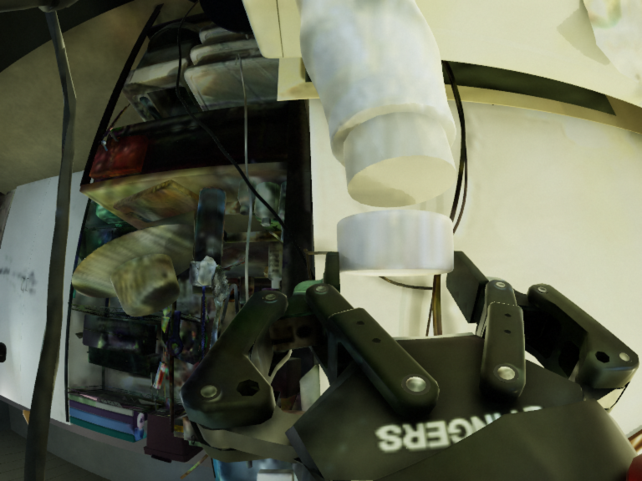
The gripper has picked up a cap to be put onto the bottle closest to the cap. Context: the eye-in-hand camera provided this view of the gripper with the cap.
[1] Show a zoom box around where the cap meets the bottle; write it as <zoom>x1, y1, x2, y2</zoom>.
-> <zoom>290, 110, 490, 310</zoom>
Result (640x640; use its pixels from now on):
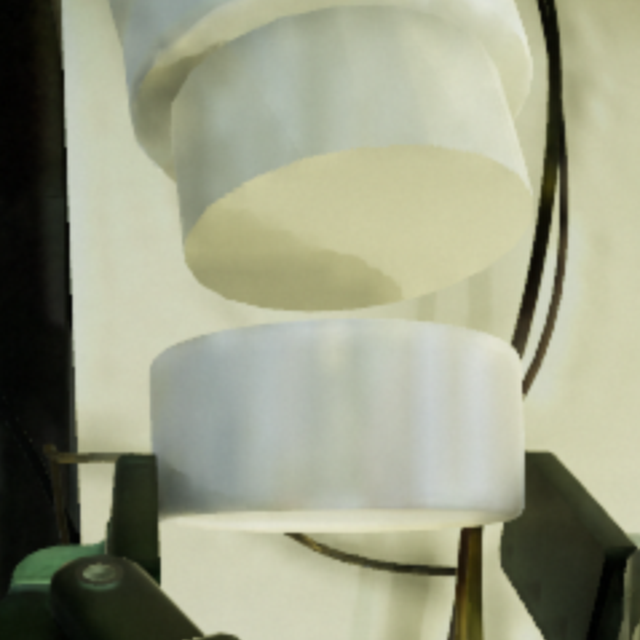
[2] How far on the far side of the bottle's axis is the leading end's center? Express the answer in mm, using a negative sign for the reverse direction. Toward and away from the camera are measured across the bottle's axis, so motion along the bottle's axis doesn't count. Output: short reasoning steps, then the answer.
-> Leading end at (334, 362), bottle at (362, 240)
Gap along the axis ≈ 13.2 mm
Pushed straight on, it lands at (324, 290)
Its miss has a component of 42.8 px farther from the camera
Scale that way ≈ 2.58 px/mm
Offset = 42.8 / 2.58 = 16.6 mm
Final answer: 16.6
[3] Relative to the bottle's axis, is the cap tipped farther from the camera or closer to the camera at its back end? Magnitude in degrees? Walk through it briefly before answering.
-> If it were straight, the cap would be seen about 70° from end-on
It's seen about 78° from end-on
Its back end leans 78 - 70 = 8° farther from the camera, so its leading end points closer to the camera
Final answer: 8 deg farther
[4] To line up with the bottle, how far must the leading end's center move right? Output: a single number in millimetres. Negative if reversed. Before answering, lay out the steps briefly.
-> Leading end at (334, 362), bottle at (362, 240)
Gap along the axis ≈ 13.2 mm
Pushed straight on, it lands at (324, 290)
Its miss has a component of 45.6 px left
Scale that way ≈ 6.09 px/mm
Offset = 45.6 / 6.09 = 7.5 mm
Final answer: 7.5
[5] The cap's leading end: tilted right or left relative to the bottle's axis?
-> Right
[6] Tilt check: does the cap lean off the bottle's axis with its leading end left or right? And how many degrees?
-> 6 deg right
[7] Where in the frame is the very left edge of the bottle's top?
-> (187, 269)
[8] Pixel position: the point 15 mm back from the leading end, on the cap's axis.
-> (337, 452)
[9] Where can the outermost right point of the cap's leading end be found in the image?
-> (518, 356)
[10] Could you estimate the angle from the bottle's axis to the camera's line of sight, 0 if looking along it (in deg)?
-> 64
